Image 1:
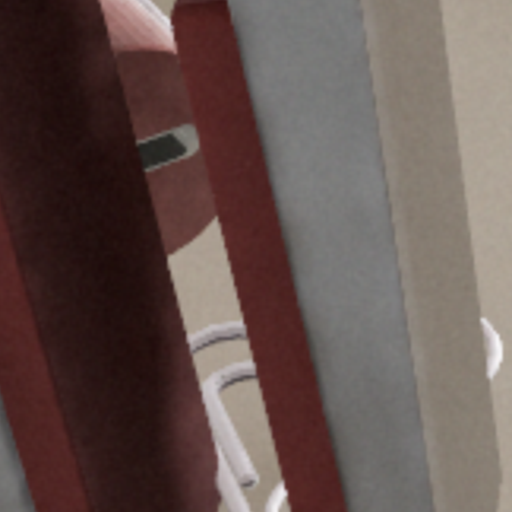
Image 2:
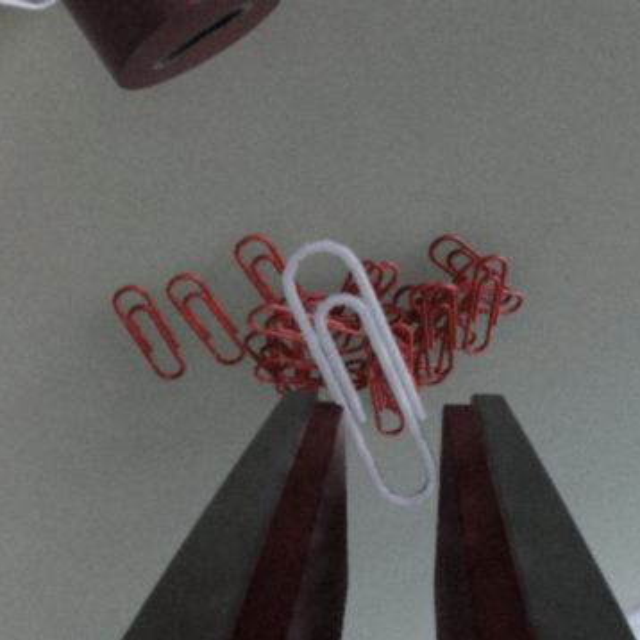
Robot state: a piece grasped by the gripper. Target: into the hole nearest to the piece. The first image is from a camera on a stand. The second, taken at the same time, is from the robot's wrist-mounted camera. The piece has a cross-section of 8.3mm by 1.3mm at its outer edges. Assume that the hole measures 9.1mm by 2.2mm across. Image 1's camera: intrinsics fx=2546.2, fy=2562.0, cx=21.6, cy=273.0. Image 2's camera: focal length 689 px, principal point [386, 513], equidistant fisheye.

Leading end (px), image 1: [211, 330]
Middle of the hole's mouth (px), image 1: [132, 160]
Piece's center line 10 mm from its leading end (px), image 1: [247, 400]
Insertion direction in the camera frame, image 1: [-0.29, -0.40, 0.87]
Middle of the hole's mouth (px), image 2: [201, 35]
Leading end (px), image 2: [305, 242]
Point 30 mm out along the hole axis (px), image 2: [369, 297]
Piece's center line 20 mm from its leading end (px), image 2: [386, 420]
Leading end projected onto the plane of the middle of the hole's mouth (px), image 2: [184, 56]
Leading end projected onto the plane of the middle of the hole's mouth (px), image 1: [105, 204]
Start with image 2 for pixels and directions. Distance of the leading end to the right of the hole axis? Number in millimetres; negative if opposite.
-2.4
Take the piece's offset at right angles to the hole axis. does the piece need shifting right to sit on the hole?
yes
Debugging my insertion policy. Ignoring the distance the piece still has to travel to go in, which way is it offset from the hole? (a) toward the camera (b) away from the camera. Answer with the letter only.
b
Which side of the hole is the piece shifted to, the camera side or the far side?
The far side, 3.0 mm.
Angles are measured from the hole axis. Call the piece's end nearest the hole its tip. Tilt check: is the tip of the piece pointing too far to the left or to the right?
right
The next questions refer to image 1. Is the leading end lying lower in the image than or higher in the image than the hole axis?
Lower
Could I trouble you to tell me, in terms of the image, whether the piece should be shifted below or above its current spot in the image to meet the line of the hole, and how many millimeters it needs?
Above, 3.2 mm
